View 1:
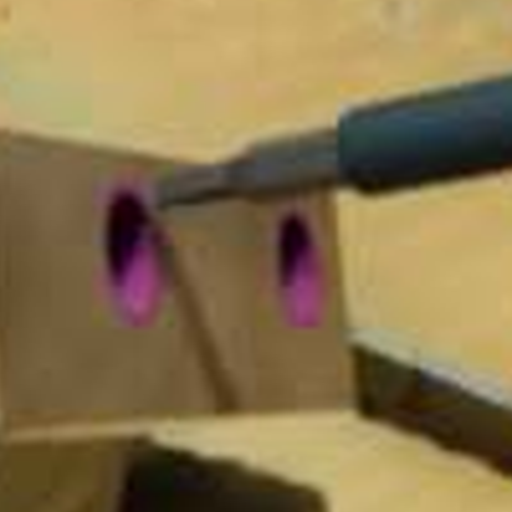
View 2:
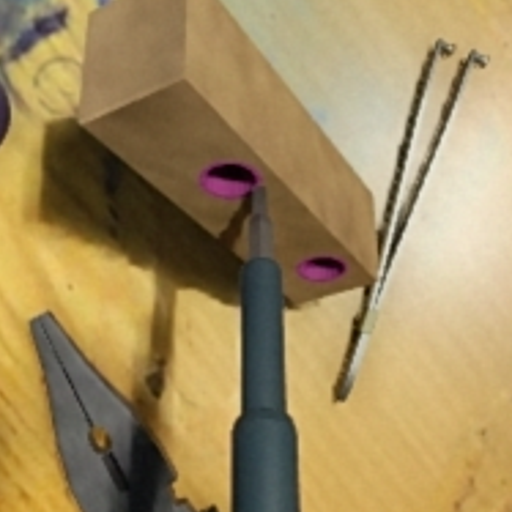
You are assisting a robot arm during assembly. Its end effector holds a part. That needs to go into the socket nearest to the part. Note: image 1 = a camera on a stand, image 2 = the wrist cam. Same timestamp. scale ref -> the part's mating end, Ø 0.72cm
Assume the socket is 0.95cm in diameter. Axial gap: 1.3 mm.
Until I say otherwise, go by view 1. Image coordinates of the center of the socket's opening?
(132, 251)
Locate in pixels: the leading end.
(156, 194)
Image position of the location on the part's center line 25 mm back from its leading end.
(441, 136)
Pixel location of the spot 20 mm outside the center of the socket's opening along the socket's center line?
(368, 220)
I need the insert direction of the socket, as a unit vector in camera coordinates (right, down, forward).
[-0.92, 0.19, 0.33]
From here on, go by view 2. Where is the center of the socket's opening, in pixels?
(230, 180)
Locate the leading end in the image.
(259, 186)
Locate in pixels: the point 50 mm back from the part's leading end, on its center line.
(264, 444)
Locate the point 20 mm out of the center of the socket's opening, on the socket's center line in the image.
(229, 278)
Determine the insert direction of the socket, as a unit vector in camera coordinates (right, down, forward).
[-0.01, -0.93, 0.37]
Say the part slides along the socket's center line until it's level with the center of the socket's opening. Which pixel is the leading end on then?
(259, 180)
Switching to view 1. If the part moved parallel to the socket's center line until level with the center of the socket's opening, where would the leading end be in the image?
(142, 196)
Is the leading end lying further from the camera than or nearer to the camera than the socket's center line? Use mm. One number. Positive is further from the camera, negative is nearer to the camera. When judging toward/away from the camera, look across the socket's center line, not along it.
3.3
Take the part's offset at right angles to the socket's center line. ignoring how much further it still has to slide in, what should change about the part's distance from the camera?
make it closer
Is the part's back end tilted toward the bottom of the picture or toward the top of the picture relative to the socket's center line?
Up
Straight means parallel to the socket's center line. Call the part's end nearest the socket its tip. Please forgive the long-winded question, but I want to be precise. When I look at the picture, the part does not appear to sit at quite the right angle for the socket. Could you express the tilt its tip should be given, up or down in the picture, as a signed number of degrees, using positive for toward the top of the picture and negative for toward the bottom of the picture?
+2.9°
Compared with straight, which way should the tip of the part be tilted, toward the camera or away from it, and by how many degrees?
Toward the camera, 3.2°
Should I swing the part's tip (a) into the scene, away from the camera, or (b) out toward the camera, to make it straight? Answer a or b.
b
